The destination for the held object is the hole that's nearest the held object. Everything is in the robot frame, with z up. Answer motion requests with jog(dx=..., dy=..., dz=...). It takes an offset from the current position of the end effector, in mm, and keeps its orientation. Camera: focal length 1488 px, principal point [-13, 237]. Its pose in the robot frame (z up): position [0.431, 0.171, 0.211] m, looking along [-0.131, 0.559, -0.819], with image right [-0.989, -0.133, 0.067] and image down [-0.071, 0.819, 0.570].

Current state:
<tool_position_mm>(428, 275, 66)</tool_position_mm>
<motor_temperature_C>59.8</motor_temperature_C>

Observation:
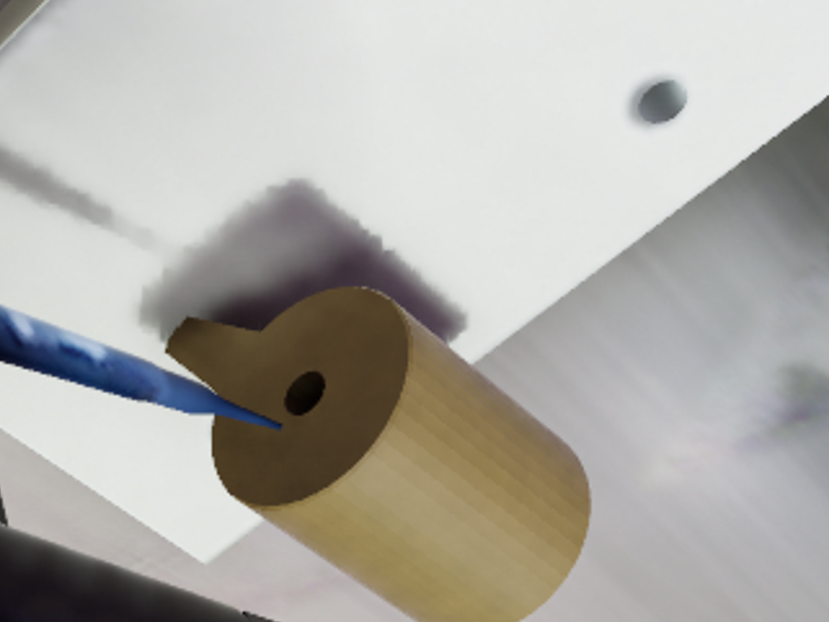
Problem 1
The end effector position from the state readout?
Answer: (428, 275, 66)
